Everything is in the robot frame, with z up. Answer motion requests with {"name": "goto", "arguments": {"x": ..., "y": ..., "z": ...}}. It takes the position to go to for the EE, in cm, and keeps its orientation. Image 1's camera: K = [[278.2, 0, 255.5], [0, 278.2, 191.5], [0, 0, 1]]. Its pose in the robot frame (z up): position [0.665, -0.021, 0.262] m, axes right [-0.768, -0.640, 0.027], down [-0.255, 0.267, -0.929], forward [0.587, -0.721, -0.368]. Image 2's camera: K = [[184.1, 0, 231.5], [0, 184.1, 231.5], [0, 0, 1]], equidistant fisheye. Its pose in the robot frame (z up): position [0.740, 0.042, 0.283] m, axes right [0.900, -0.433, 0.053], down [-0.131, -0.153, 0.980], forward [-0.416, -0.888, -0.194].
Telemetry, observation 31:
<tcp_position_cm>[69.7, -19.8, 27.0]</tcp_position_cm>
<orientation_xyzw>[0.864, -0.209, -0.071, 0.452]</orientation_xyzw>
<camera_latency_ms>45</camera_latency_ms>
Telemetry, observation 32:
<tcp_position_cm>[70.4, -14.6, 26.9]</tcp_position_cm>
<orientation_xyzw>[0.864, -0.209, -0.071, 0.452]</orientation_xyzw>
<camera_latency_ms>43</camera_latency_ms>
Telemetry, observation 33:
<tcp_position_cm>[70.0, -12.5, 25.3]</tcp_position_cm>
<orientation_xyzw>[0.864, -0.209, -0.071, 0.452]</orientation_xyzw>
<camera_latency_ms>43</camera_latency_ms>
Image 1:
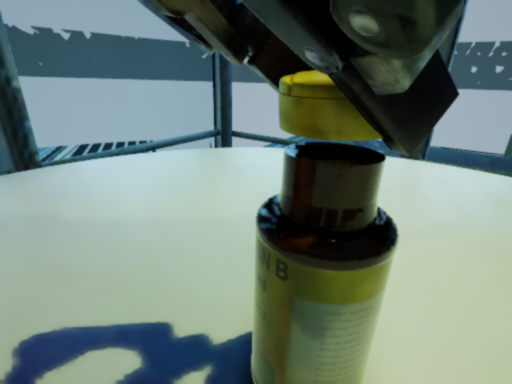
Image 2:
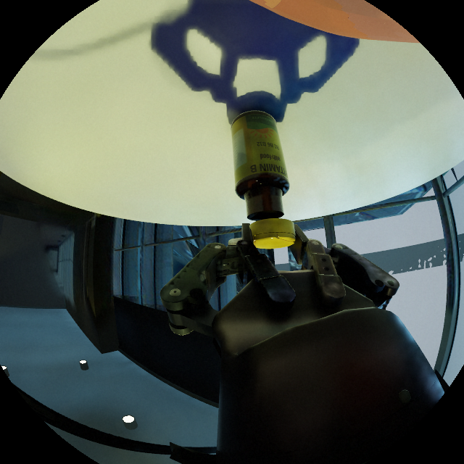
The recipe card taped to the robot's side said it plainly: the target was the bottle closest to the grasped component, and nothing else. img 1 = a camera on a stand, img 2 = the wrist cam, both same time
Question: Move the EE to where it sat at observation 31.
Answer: {"name": "goto", "arguments": {"x": 69.7, "y": -19.8, "z": 27.0}}
